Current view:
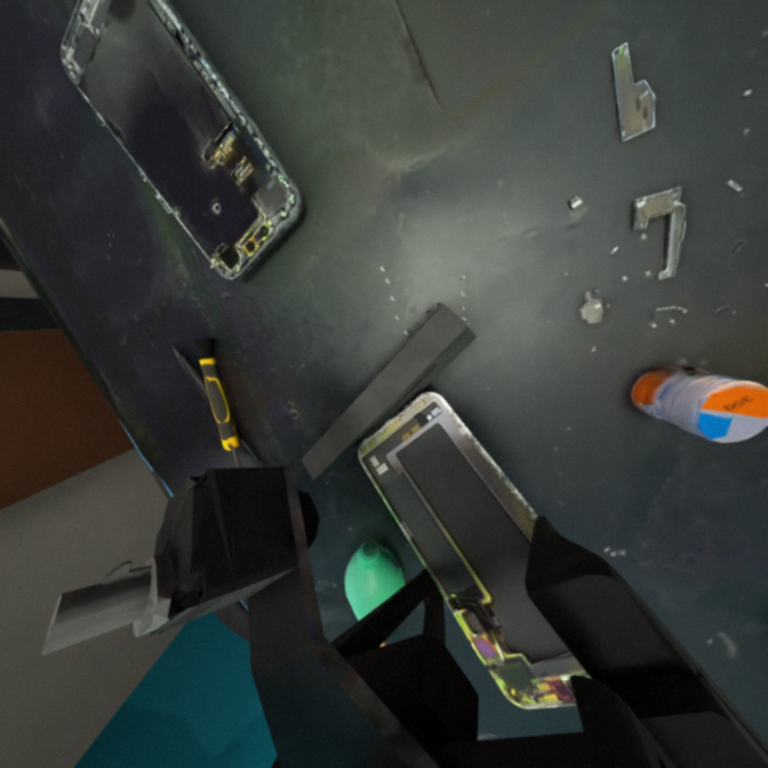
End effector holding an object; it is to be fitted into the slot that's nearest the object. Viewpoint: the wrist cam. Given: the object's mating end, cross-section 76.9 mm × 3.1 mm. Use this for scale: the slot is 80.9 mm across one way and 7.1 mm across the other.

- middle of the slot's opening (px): [392, 408]
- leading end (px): [389, 419]
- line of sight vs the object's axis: 81°
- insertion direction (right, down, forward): [-0.59, -0.73, 0.34]
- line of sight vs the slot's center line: 76°
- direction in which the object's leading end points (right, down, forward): [-0.55, -0.78, 0.28]
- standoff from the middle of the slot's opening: 2 mm
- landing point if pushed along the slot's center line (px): [387, 416]
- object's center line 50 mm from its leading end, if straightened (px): [438, 483]
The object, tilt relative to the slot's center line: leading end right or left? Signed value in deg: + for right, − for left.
4
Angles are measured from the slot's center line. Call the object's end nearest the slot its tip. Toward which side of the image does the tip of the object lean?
Right
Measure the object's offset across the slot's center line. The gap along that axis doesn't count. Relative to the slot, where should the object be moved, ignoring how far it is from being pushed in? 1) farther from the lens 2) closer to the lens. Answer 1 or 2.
2
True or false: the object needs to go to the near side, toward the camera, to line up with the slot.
True
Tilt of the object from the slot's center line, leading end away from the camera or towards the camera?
towards
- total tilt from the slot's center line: 5°
